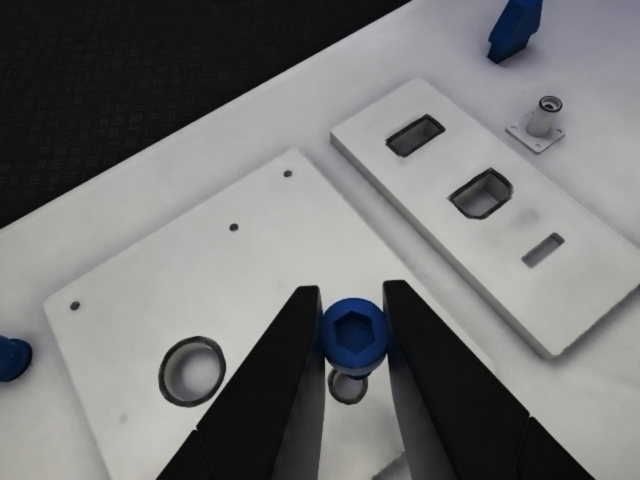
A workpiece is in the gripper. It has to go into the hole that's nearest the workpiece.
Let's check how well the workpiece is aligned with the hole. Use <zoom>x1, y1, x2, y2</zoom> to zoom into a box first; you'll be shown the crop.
<zoom>320, 320, 420, 420</zoom>
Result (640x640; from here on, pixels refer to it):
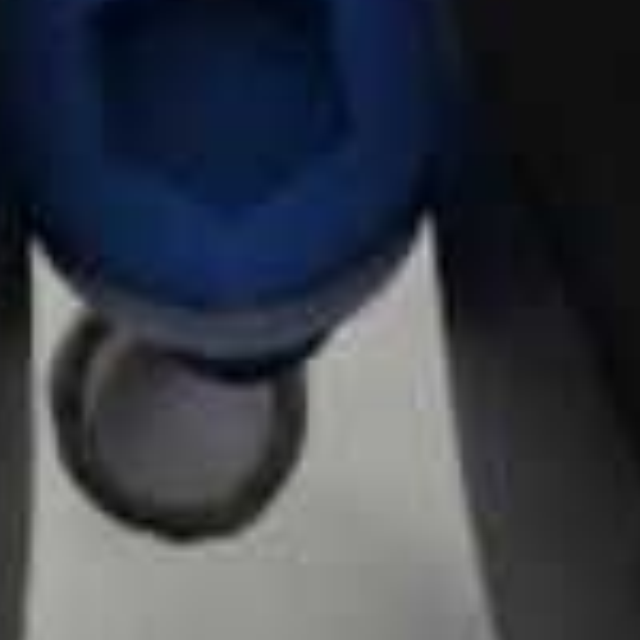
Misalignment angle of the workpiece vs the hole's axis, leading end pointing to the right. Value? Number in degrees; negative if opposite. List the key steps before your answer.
Leading end at (237,269)
20 mm back along its center line: (223,139)
If it were straight, that would be at (238,143)
The difference has a component of 15.4 px to the left
At about 33.15 px/mm, that's 15.4 / 33.15 = 0.5 mm
Its top leans asin(0.5 / 20) = 1° that way, so its leading end points to the right
Final answer: 1
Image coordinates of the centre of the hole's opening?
(177,399)
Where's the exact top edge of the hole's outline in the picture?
(174,301)
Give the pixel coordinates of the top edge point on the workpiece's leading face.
(232,156)
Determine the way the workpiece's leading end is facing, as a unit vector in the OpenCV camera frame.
[0.10, 0.46, 0.88]
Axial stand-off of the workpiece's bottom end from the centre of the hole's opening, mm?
Can't tell exactly when looking along the axis: roughly 20 to 34 mm. A side view would help.
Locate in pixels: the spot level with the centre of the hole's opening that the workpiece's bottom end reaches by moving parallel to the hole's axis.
(235,394)
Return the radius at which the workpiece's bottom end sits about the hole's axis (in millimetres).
2.8
